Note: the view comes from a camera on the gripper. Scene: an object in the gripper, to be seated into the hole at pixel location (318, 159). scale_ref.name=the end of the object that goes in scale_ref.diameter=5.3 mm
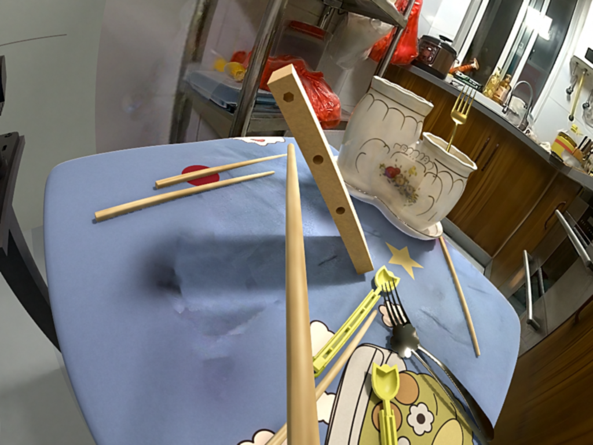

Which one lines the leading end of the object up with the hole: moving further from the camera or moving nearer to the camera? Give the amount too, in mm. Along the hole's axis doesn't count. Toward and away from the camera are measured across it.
19.1 mm further

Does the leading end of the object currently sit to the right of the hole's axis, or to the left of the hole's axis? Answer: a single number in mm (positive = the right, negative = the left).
-15.6

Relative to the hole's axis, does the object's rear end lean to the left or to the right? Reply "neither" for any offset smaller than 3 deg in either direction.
neither
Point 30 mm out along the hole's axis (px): (322, 183)
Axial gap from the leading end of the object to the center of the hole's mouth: 16.1 mm
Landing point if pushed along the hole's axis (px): (290, 135)
